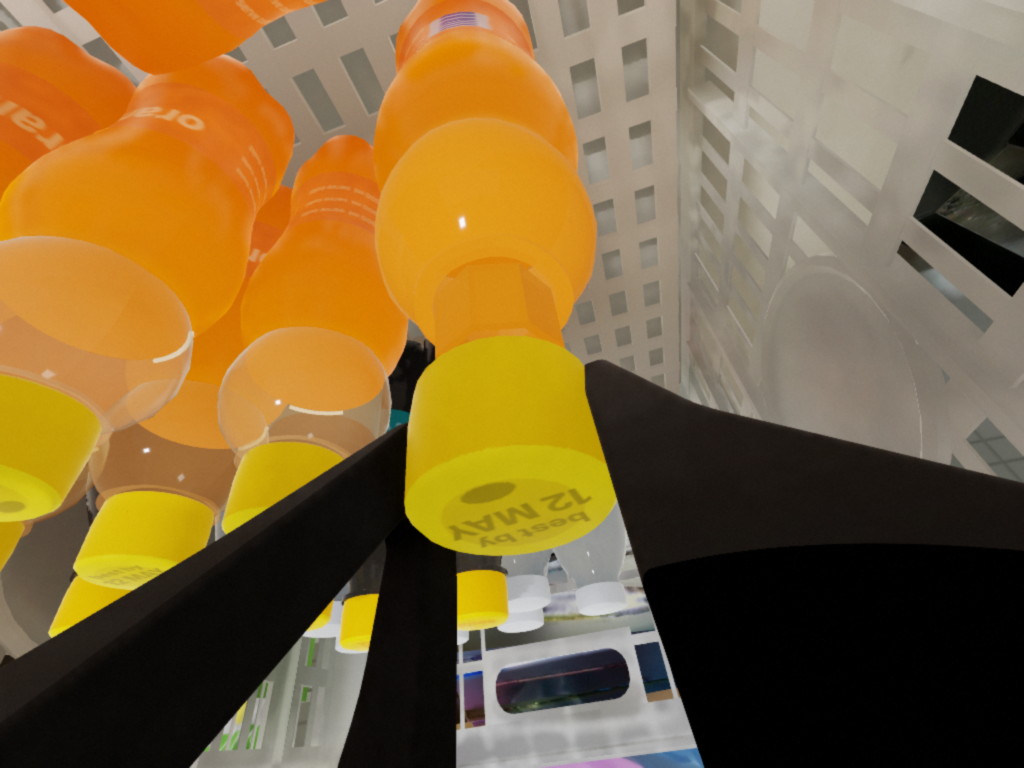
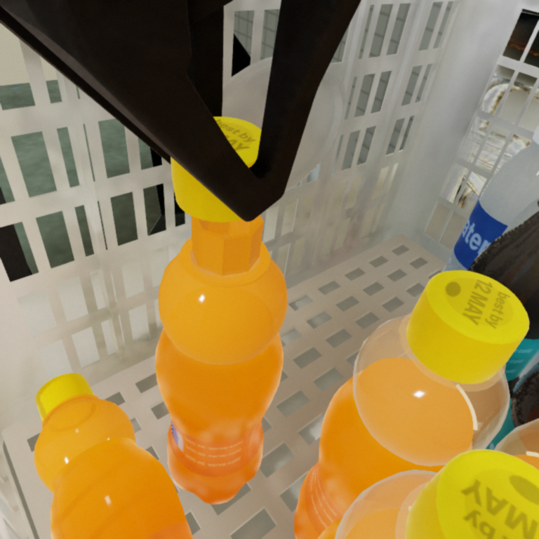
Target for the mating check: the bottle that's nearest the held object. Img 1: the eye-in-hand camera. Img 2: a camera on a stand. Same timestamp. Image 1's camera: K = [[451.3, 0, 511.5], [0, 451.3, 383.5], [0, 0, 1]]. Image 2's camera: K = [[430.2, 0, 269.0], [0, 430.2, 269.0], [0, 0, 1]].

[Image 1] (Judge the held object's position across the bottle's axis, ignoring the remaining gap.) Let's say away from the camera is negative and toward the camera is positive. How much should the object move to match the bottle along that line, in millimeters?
-2.6 mm
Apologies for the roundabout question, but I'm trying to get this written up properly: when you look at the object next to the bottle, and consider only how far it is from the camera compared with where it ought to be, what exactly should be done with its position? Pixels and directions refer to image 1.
Move it farther from the camera
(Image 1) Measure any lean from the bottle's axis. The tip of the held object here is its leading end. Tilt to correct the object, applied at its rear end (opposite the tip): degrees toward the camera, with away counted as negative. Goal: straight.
-3°
